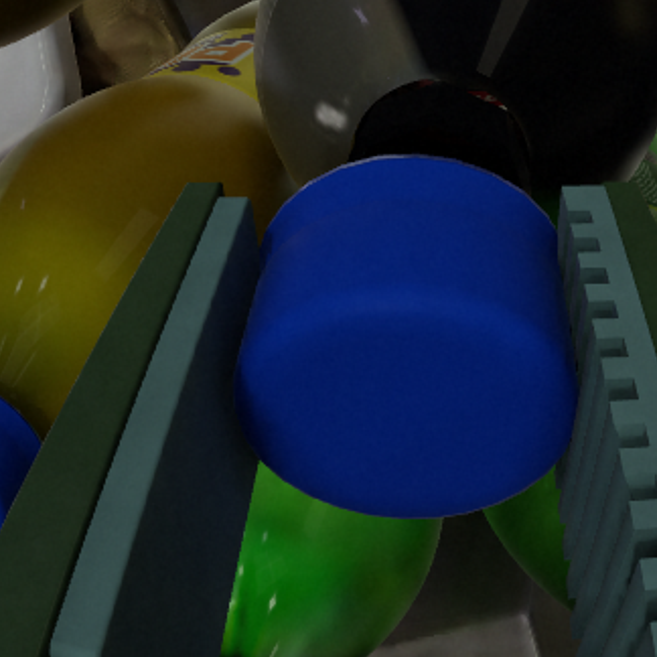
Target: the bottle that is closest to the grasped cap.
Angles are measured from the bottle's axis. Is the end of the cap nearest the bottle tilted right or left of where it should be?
left
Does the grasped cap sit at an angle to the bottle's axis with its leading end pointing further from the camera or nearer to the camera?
nearer
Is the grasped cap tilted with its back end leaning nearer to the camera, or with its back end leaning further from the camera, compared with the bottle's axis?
further
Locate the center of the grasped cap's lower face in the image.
(412, 290)
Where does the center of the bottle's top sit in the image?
(429, 211)
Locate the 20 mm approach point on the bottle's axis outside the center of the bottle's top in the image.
(411, 294)
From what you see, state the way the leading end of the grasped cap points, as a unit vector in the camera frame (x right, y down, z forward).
[0.03, -0.52, 0.85]
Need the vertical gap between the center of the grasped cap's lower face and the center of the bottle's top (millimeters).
19
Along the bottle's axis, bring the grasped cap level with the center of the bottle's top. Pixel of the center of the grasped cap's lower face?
(429, 211)
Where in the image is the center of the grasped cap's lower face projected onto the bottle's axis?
(412, 290)
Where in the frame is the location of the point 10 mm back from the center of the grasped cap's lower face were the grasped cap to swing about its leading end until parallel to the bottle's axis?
(400, 345)
